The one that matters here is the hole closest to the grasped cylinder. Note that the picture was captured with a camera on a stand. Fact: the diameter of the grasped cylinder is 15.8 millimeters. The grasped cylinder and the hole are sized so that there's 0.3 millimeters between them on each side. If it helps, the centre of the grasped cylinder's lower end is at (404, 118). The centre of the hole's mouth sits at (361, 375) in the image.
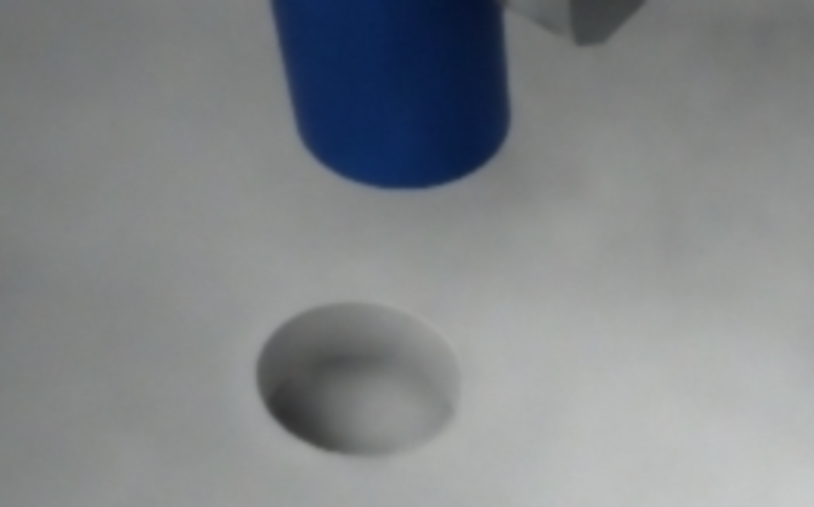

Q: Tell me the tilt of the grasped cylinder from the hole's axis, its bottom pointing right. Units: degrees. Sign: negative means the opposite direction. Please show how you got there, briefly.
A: Bottom at (404, 118)
10 mm back along its center line: (390, 13)
If it were straight, that would be at (407, 14)
The difference has a component of 17.0 px left
At about 14.65 px/mm, that's 17.0 / 14.65 = 1.2 mm
Its back end leans asin(1.2 / 10) = 7° that way, so its bottom points right
So: 7
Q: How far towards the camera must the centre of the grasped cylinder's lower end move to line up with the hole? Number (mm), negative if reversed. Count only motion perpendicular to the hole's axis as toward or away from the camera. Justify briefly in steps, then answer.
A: Bottom at (404, 118), hole at (361, 375)
Gap along the axis ≈ 25.5 mm
Pushed straight in, it lands at (399, 334)
Its miss has a component of 42.8 px farther from the camera
Scale that way ≈ 8.94 px/mm
Offset = 42.8 / 8.94 = 4.8 mm
So: 4.8
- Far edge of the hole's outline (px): (362, 301)
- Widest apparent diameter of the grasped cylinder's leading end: 214 px
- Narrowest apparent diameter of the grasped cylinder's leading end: 147 px
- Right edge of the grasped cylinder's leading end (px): (511, 119)
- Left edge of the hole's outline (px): (257, 370)
